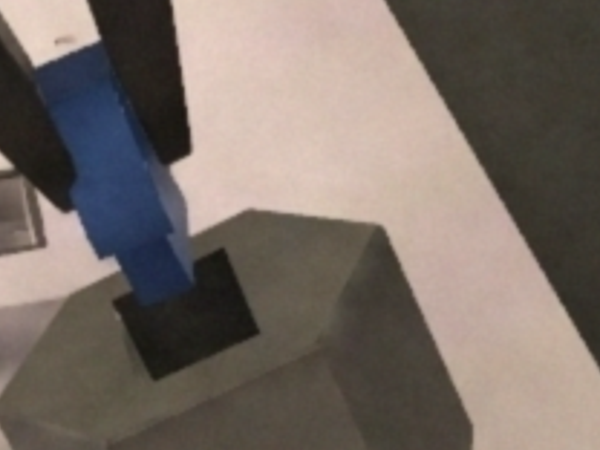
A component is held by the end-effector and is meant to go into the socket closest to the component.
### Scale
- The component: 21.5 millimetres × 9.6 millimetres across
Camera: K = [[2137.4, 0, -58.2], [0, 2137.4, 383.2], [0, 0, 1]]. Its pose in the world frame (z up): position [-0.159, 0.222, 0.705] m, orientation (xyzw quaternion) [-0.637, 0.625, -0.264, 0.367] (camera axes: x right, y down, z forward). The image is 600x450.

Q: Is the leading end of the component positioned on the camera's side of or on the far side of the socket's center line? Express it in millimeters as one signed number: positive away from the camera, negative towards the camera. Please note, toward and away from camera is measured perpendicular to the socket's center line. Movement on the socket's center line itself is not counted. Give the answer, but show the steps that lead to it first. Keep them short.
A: Leading end at (164, 253), socket at (182, 316)
Gap along the axis ≈ 5.9 mm
Pushed straight in, it lands at (185, 294)
Its miss has a component of 17.9 px away from the camera
Scale that way ≈ 3.39 px/mm
Offset = 17.9 / 3.39 = 5.3 mm
So: 5.3
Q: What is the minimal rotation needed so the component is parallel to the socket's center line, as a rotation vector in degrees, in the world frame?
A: [-1, 9, -3]
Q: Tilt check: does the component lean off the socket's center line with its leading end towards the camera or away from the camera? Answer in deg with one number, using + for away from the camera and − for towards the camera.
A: 10
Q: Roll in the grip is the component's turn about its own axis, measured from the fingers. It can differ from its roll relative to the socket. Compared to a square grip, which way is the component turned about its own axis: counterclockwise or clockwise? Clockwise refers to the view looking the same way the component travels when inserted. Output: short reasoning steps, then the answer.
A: Across its leading end, its midline runs from (138, 263) to (190, 243)
Square in the fingers, that would run from (139, 265) to (189, 240)
So it's rolled about 10° clockwise
So: Clockwise
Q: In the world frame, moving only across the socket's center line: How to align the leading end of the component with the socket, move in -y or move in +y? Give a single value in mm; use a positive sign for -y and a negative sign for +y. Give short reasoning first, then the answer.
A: Move right ≈ -1.4 mm, along [0.25, -0.92, 0.31]
Move away from the camera ≈ -5.3 mm, along [0.96, 0.18, -0.22]
y: -1.4 × -0.92 + -5.3 × 0.18 = 0.3 mm
So: -0.3
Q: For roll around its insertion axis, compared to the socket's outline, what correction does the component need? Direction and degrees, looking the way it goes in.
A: Counterclockwise 10°
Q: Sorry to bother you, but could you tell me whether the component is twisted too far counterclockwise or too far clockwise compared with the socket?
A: Clockwise
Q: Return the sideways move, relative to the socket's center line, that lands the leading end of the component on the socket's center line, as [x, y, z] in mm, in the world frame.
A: [-5.4, 0.4, 0.7]
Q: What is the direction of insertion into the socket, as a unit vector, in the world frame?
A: [-0.15, -0.35, -0.92]
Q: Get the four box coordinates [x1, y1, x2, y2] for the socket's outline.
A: [111, 246, 261, 391]
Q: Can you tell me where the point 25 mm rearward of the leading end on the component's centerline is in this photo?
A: (76, 83)
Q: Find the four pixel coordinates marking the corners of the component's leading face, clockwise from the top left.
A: (136, 220), (186, 200), (194, 288), (141, 308)
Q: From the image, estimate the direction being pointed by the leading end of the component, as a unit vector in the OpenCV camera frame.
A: [0.45, 0.72, 0.52]
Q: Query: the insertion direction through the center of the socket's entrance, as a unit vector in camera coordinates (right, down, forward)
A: [0.45, 0.81, 0.38]
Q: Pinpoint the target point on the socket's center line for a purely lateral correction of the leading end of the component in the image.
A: (161, 274)
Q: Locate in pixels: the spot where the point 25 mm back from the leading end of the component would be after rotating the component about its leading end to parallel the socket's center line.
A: (73, 69)
